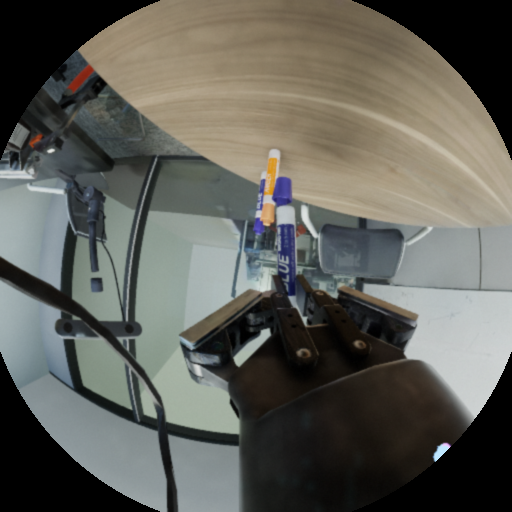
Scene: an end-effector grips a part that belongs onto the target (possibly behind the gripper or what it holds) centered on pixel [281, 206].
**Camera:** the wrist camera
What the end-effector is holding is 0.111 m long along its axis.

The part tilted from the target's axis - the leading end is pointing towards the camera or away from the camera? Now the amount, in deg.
2° away
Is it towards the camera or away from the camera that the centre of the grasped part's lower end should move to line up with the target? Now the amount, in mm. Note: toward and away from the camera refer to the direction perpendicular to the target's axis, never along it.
Unclear from this view: probably between 8.0 mm towards and 4.0 mm away. I'd look again from closer, or from another side.
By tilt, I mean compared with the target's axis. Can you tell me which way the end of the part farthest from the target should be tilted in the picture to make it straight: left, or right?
Left
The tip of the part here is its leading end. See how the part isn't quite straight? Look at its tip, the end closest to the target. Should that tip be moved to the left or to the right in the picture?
Right
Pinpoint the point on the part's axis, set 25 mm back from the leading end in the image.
[286, 234]
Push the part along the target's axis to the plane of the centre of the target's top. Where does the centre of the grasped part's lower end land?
[285, 206]
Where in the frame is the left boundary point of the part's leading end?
[276, 208]
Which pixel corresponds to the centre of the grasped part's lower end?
[285, 208]
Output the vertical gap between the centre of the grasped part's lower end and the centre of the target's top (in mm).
2.2
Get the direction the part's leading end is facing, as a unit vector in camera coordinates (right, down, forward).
[0.00, -0.99, 0.13]
